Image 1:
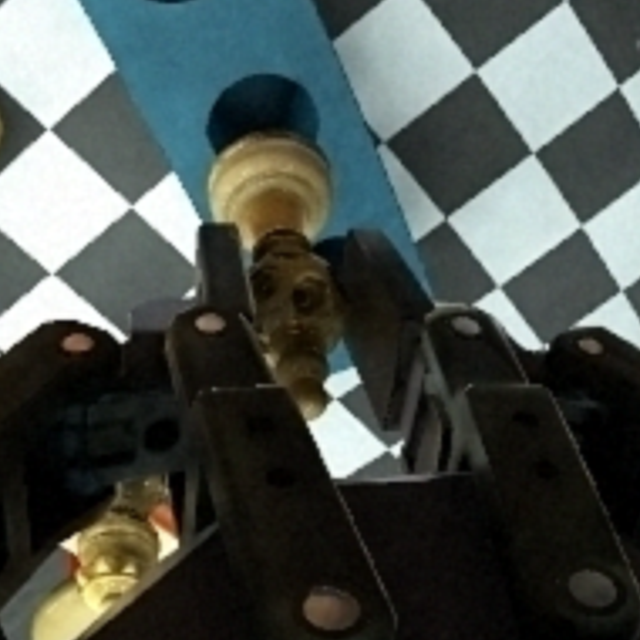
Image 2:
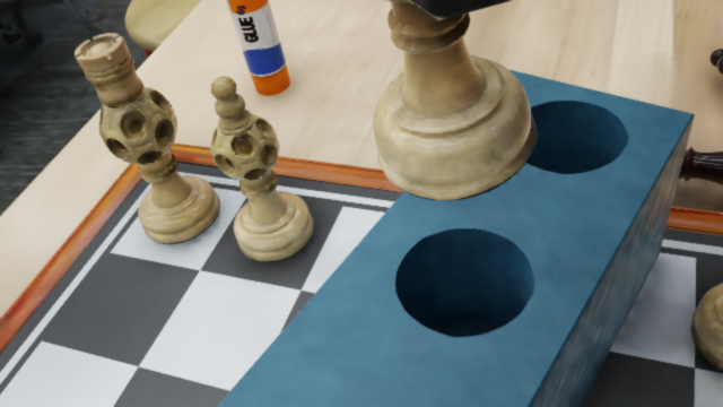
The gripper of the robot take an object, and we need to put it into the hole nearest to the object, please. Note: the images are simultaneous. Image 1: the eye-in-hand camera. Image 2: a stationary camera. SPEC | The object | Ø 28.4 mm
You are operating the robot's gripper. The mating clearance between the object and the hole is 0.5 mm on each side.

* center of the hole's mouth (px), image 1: (263, 126)
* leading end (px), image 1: (269, 182)
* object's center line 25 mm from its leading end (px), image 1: (283, 252)
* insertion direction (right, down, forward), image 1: [0.01, -0.53, 0.85]
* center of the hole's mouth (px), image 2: (463, 278)
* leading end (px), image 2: (455, 143)
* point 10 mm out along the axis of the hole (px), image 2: (461, 248)
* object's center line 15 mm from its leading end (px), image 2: (442, 79)
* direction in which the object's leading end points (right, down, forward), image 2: [0.26, 0.64, 0.73]
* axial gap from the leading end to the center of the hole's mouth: 35.5 mm
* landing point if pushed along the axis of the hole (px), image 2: (464, 267)
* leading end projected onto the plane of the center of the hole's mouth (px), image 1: (254, 120)
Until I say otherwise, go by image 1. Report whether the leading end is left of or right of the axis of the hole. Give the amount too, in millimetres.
1.8 mm left
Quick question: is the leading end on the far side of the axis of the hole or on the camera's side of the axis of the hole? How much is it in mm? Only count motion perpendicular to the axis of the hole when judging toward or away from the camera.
2.5 mm to the camera's side
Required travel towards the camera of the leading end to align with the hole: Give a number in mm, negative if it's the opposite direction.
-2.5
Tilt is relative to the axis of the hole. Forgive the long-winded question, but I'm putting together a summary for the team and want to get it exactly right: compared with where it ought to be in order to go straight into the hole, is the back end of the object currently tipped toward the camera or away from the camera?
Away
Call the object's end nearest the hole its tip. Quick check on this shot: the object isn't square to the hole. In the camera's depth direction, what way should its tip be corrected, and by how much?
Away from the camera, 7°
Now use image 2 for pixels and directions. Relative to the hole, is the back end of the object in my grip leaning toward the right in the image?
No
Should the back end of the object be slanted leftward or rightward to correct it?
It should be slanted rightward.
